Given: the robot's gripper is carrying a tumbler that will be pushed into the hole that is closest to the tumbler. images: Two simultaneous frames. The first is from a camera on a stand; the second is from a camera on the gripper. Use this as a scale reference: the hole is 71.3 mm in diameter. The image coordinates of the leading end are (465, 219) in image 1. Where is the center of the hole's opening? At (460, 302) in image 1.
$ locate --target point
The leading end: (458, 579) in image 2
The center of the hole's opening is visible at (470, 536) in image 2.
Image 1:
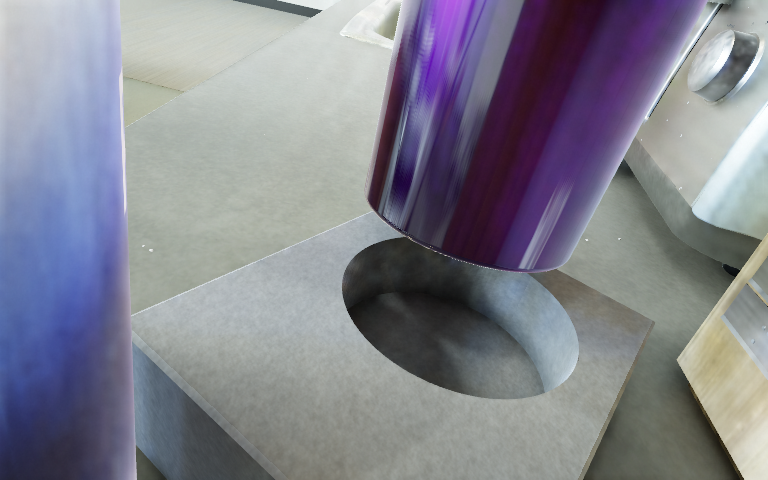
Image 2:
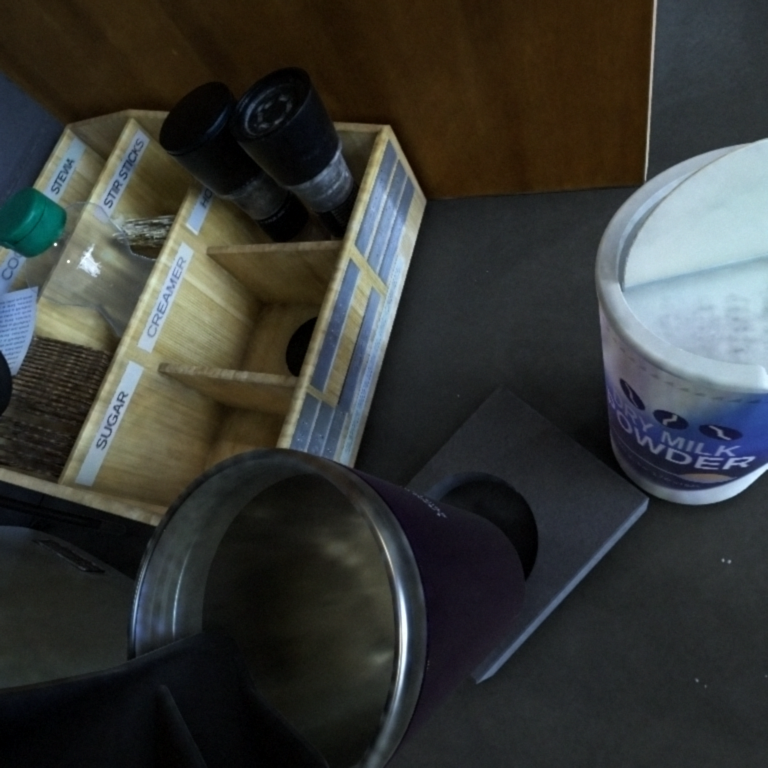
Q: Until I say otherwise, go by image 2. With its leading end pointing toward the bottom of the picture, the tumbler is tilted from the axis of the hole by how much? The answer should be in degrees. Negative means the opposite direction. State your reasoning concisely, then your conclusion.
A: Leading end at (458, 579)
50 mm back along its center line: (420, 587)
If it were straight, that would be at (425, 574)
The difference has a component of 13.8 px toward the bottom of the picture
At about 2.51 px/mm, that's 13.8 / 2.51 = 5.5 mm
Its rear end leans asin(5.5 / 50) = 6° that way, so its leading end points toward the top of the picture
=> -6
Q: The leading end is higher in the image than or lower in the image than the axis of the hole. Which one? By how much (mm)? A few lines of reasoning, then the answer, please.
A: Leading end at (458, 579), hole at (470, 536)
Gap along the axis ≈ 15.7 mm
Pushed straight in, it lands at (466, 580)
Its miss has a component of 44.1 px toward the bottom of the picture
Scale that way ≈ 1.93 px/mm
Offset = 44.1 / 1.93 = 22.8 mm
=> lower, 22.8 mm
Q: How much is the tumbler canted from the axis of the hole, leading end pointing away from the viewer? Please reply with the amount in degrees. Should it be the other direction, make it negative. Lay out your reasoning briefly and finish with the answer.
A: Leading end at (458, 579)
50 mm back along its center line: (420, 587)
If it were straight, that would be at (425, 574)
The difference has a component of 2.2 px away from the viewer
At about 2.28 px/mm, that's 2.2 / 2.28 = 1.0 mm
Its rear end leans asin(1.0 / 50) = 1° that way, so its leading end points toward the viewer
=> -1
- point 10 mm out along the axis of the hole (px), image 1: (470, 276)
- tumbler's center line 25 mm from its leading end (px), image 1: (491, 145)
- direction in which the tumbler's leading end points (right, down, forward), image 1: [-0.25, 0.87, 0.41]
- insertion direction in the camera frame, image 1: [-0.22, 0.83, 0.51]
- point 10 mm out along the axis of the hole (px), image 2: (466, 533)
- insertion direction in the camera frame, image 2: [0.40, 0.37, 0.84]
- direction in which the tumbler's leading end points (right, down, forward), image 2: [0.44, 0.27, 0.85]
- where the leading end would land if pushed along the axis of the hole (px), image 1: (451, 259)
